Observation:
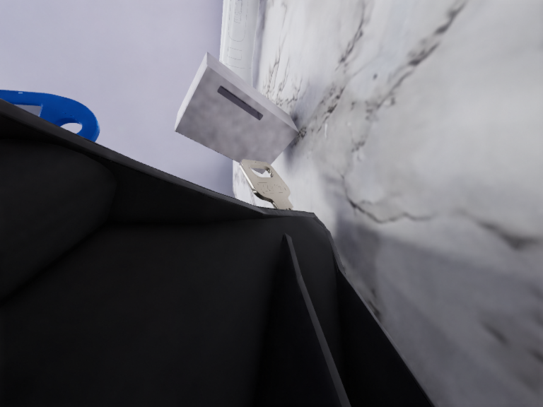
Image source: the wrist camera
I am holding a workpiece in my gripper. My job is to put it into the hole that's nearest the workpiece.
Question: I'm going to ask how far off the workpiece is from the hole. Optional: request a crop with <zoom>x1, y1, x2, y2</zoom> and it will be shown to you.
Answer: <zoom>160, 70, 360, 270</zoom>
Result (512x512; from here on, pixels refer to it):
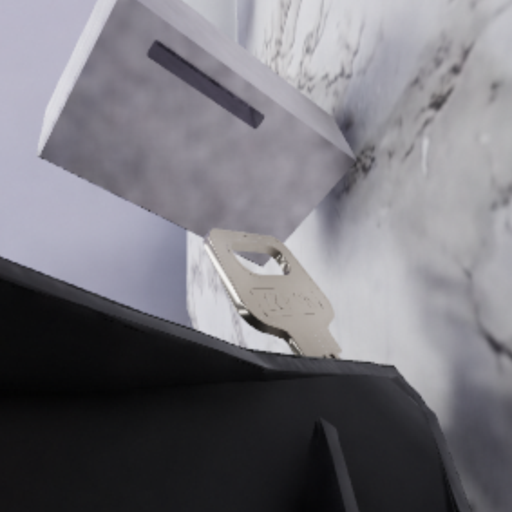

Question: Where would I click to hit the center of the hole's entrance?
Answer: (209, 87)

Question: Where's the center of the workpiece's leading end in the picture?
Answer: (241, 235)

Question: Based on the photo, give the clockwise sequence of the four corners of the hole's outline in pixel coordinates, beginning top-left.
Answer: (155, 38), (265, 116), (256, 129), (145, 55)

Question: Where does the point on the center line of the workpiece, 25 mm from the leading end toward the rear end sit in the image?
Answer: (318, 350)

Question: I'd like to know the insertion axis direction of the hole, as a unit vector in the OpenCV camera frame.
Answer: [-0.20, -0.73, 0.65]

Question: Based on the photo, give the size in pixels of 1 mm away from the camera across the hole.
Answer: 5.1

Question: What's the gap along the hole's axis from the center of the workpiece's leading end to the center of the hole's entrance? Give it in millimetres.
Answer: 33 mm

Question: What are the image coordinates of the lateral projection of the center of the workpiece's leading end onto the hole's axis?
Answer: (231, 175)

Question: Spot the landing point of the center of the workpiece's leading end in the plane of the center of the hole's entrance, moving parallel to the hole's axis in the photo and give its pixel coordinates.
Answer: (219, 143)

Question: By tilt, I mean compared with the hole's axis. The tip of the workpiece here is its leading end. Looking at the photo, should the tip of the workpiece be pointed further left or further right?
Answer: It should be pointed further right.

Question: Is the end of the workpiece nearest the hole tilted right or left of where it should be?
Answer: left

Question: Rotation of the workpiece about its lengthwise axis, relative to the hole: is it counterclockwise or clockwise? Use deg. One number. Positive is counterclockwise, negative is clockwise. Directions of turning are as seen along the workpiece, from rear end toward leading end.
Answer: -1

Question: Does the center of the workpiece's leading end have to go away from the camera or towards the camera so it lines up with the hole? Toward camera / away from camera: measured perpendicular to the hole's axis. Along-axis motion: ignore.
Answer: towards

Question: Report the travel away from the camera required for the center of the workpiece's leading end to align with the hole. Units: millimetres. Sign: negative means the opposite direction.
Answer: -12

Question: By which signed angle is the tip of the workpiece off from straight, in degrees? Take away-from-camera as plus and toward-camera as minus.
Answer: -24°

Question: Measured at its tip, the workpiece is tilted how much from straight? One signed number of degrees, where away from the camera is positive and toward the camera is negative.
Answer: -24°
